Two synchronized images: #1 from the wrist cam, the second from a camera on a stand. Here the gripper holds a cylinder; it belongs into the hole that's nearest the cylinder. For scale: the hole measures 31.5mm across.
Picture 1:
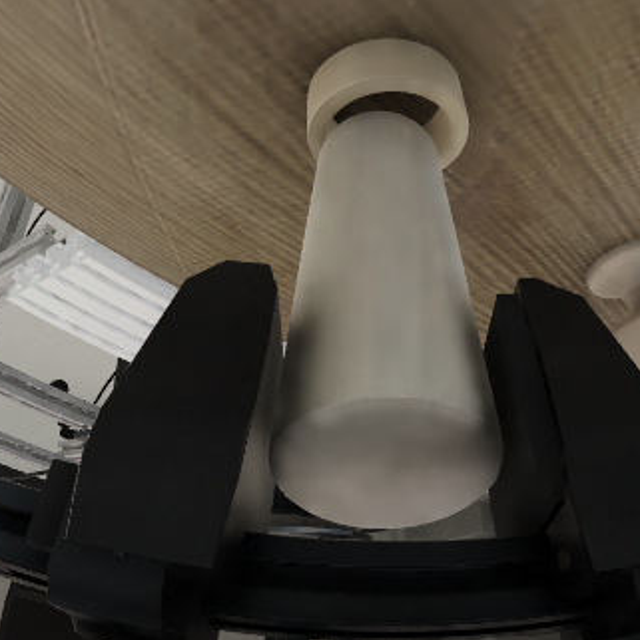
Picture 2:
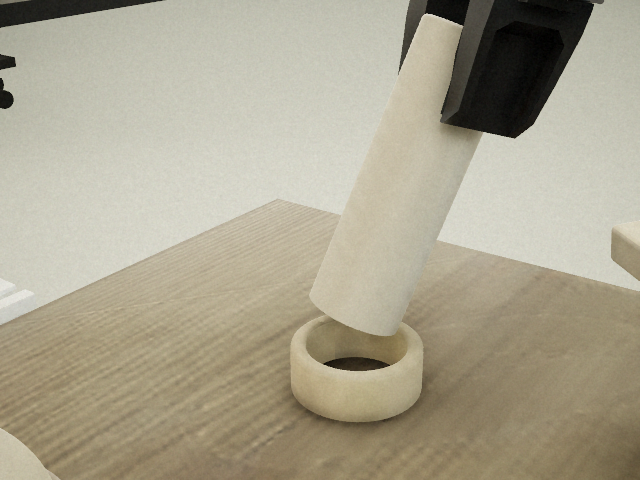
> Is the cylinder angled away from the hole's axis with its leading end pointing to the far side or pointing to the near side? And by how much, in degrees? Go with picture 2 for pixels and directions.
10 degrees to the near side

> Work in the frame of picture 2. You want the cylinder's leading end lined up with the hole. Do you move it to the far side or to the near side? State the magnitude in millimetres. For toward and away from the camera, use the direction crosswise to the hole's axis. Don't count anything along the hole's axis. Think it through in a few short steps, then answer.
Picture 2: leading end at (352, 312), hole at (356, 341)
Picture 1: leading end at (378, 166), hole at (388, 139)
Let g be the gap along the axis, d the offset away from picture 2's camera, and s the offset to the right in picture 2
s ≈ -1.3 mm
In picture 2 it looks 9.0 mm out along the axis: 0.86 g + 0.51 d = 9.0
In picture 1 it looks -3.2 mm across the axis (right is positive): -0.91 d + 0.41 s = -3.2
Solving: g = 8.7 mm, d = 2.9 mm
Answer: 2.9 mm to the near side

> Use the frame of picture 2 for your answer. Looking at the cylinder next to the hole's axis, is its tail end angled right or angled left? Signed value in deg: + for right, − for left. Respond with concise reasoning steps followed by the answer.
Leading end at (352, 312)
50 mm back along its center line: (417, 165)
If it were straight, that would be at (355, 159)
The difference has a component of 63.6 px right
At about 3.43 px/mm, that's 63.6 / 3.43 = 18.5 mm
Its tail end leans asin(18.5 / 50) = 22° that way, so its leading end points left
Answer: 22

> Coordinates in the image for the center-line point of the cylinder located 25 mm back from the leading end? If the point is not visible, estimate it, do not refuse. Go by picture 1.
(381, 217)

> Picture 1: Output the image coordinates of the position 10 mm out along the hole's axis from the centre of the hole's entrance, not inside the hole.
(392, 169)

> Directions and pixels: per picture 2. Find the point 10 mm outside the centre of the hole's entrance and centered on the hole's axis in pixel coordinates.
(357, 313)

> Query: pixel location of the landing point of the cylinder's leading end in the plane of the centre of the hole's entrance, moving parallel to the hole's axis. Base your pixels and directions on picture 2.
(352, 336)

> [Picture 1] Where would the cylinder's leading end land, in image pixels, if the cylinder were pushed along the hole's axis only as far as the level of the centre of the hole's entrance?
(376, 140)
